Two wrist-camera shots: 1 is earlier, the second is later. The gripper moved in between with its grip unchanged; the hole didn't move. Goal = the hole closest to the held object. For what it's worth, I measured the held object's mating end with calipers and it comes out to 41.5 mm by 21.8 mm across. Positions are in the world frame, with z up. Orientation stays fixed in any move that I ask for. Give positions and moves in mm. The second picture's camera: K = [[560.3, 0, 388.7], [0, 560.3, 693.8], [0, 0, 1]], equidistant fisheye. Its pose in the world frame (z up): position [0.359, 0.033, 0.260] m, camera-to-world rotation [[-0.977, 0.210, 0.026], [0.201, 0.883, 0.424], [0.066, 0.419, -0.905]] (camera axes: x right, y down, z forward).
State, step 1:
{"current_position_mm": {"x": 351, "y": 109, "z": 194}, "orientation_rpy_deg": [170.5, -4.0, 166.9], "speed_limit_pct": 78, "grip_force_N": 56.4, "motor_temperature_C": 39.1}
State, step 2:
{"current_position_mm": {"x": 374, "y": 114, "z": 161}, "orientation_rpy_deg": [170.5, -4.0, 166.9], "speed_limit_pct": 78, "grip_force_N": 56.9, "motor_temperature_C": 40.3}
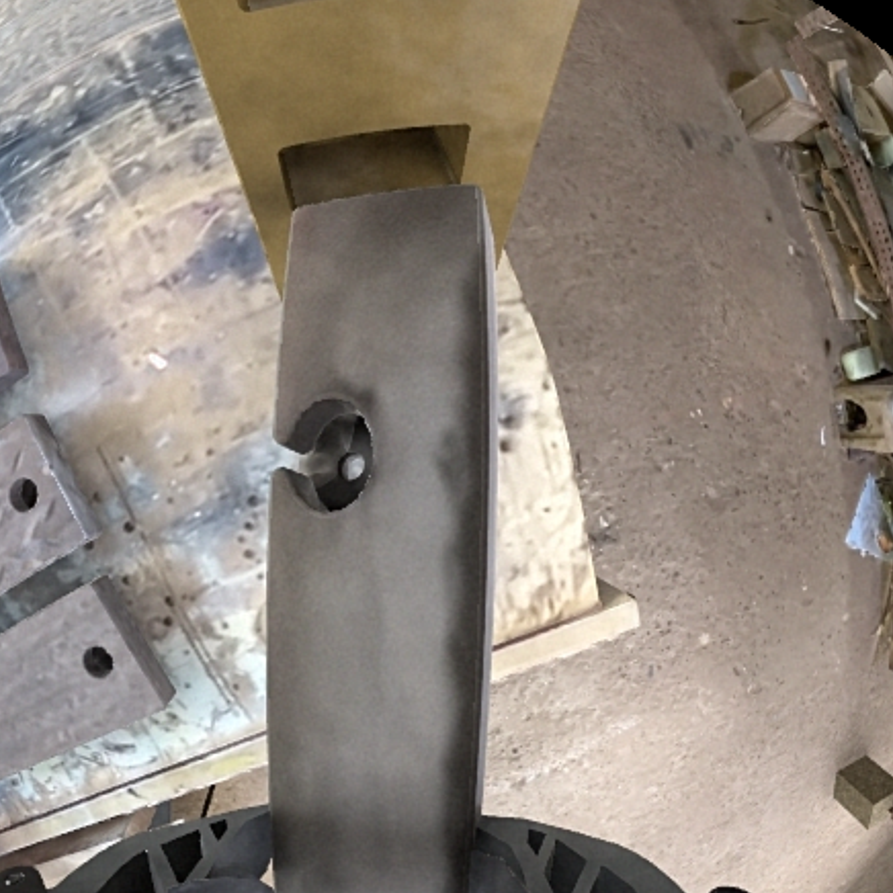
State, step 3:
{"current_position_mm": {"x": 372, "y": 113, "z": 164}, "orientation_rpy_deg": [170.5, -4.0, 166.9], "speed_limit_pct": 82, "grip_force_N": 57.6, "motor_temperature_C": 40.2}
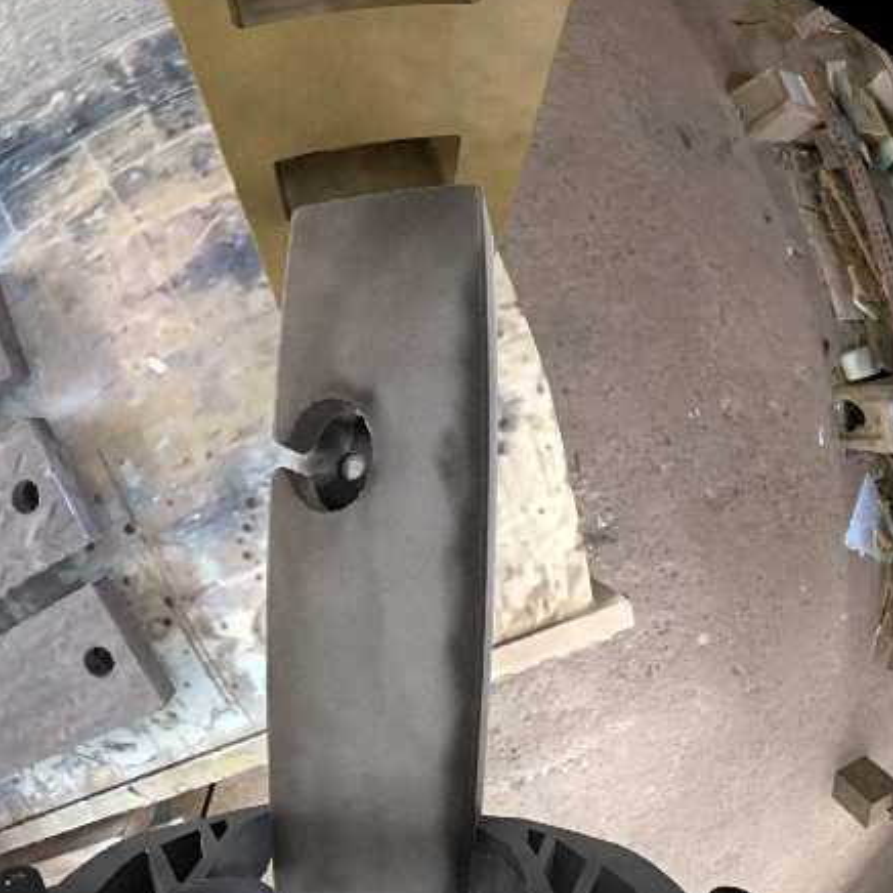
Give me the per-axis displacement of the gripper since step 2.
{"x": -2, "y": -1, "z": 3}
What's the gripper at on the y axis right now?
113
